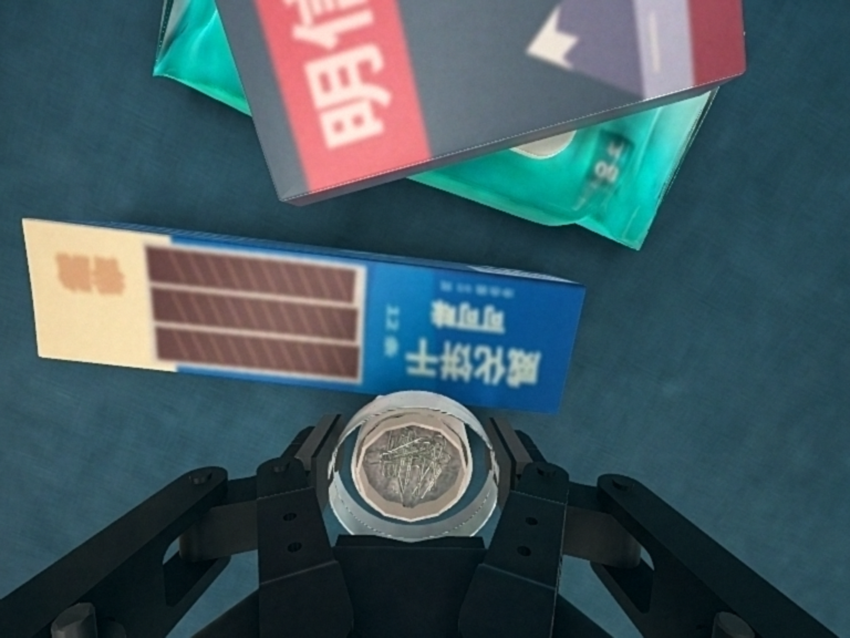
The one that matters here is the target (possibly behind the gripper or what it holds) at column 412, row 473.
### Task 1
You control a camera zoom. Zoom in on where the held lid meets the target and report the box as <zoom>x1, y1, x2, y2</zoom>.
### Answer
<zoom>210, 258, 590, 638</zoom>
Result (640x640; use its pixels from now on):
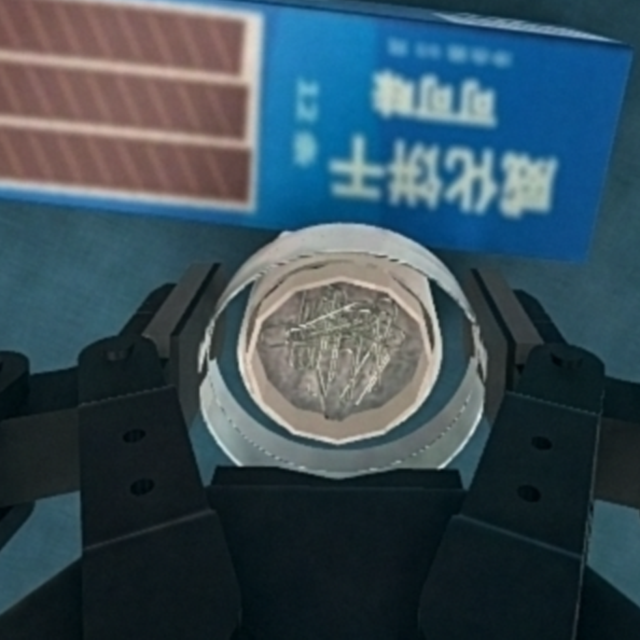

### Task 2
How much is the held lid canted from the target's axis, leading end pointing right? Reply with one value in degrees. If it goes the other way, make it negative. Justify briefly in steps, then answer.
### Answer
Leading end at [343, 342]
10 mm back along its center line: [342, 372]
If it were straight, that would be at [343, 371]
The difference has a component of 0.5 px left
At about 4.89 px/mm, that's 0.5 / 4.89 = 0.1 mm
Its tail end leans asin(0.1 / 10) = 1° that way, so its leading end points right
Answer: 1

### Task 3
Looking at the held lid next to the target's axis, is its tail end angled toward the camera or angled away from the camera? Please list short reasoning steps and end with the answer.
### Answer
If it were straight, the held lid would be seen about 33° from end-on
It's seen about 35° from end-on
Its tail end leans 35 - 33 = 2° away from the camera, so its leading end points toward the camera
Answer: Away

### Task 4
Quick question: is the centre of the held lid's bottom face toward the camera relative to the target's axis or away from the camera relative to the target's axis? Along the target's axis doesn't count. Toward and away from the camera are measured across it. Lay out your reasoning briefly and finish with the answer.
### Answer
Leading end at [343, 342], target at [340, 363]
Gap along the axis ≈ 26.7 mm
Pushed straight on, it lands at [343, 282]
Its miss has a component of 80.5 px toward the camera
Scale that way ≈ 3.4 px/mm
Offset = 80.5 / 3.4 = 23.7 mm
Answer: Toward
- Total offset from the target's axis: 23.6 mm
